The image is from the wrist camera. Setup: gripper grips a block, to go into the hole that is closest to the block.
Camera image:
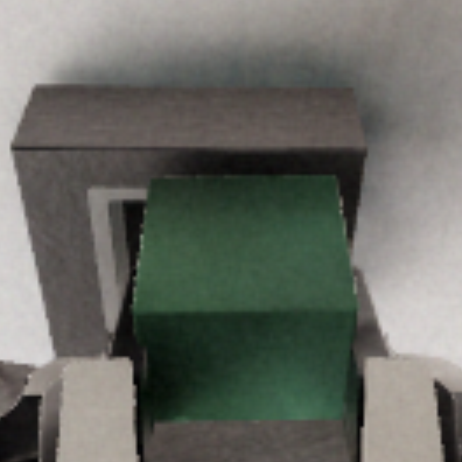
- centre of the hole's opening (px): [212, 265]
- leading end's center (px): [243, 232]
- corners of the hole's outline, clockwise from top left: [106, 200], [315, 201], [303, 322], [121, 322]
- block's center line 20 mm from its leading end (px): [244, 303]
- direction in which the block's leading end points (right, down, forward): [-0.02, -0.64, 0.77]
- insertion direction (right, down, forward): [-0.02, -0.62, 0.78]
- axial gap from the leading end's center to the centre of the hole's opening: 1 mm
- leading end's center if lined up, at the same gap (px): [212, 268]
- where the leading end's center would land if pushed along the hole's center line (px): [243, 229]
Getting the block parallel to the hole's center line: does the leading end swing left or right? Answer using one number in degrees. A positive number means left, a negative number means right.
0.0
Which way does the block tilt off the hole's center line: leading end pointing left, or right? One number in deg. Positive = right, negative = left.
0.0
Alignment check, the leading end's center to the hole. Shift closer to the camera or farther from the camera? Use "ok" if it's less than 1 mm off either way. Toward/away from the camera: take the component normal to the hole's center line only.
farther
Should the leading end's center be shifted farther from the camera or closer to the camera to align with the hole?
farther
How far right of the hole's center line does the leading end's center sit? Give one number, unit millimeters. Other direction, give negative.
7
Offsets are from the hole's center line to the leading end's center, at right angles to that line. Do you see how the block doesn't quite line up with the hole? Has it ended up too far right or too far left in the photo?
It's ended up too far right.
